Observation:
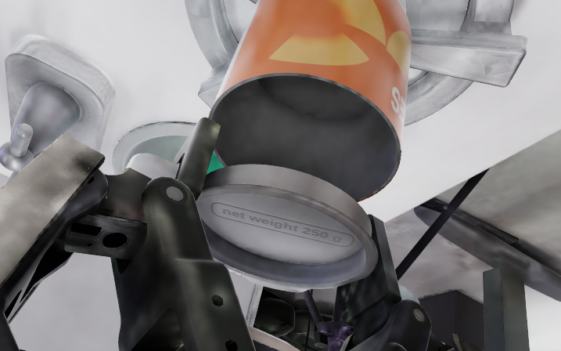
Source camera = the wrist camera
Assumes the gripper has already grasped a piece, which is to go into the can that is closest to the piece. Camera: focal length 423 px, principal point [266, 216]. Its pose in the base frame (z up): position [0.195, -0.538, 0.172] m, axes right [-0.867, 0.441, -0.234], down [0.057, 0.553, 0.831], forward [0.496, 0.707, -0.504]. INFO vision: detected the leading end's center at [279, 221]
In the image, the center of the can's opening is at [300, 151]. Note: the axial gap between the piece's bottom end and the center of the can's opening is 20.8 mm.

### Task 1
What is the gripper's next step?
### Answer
Shift the piece 0.8 mm to the right and 12.8 mm nearer to the camera. Then push it straight in.
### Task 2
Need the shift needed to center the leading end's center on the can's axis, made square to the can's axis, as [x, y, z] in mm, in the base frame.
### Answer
[-7.6, -10.3, 0.0]
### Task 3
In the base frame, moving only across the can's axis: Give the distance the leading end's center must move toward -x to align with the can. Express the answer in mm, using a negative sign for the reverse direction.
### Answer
7.6
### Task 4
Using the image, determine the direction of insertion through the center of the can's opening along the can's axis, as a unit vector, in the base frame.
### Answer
[0.00, 0.00, -1.00]
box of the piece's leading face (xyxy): [192, 164, 371, 263]
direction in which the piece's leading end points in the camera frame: [0.23, -0.84, 0.49]
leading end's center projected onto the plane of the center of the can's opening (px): [292, 173]
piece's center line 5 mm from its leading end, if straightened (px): [276, 234]
